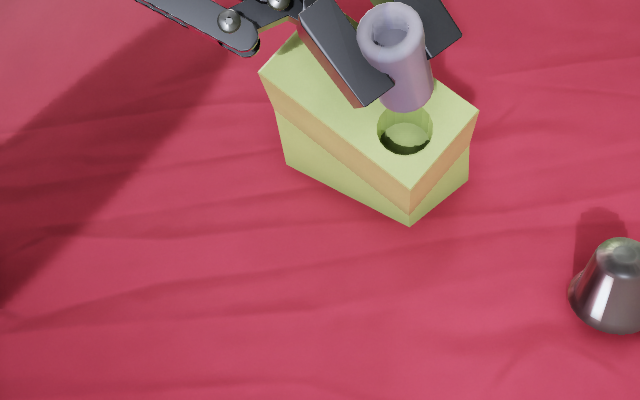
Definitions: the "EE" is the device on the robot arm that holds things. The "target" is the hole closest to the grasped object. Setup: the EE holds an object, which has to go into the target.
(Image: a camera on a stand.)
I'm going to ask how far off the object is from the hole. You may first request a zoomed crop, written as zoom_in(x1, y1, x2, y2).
zoom_in(290, 20, 470, 200)
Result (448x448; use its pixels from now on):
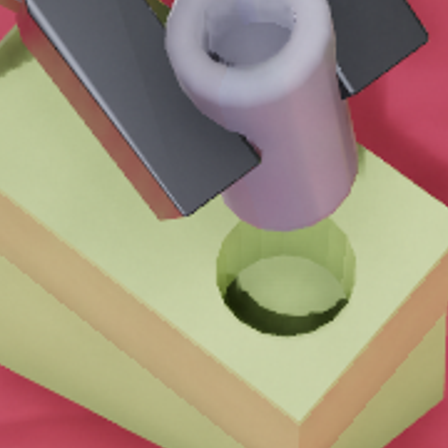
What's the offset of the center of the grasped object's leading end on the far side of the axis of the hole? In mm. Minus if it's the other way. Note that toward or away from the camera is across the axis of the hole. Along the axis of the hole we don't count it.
3.0
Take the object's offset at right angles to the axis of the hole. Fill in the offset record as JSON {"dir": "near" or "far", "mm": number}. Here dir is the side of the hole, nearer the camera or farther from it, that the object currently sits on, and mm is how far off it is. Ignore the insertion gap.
{"dir": "far", "mm": 3.0}
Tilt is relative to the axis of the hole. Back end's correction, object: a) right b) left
a
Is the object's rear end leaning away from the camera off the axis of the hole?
yes
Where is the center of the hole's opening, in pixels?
(285, 270)
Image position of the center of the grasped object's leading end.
(287, 170)
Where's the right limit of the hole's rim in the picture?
(357, 270)
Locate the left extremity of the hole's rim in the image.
(214, 269)
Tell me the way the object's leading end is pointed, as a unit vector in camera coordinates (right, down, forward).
[0.24, 0.29, 0.93]
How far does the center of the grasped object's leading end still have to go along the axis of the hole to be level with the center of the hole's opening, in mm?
16.5 mm
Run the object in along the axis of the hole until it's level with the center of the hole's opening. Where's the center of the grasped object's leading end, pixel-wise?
(285, 240)
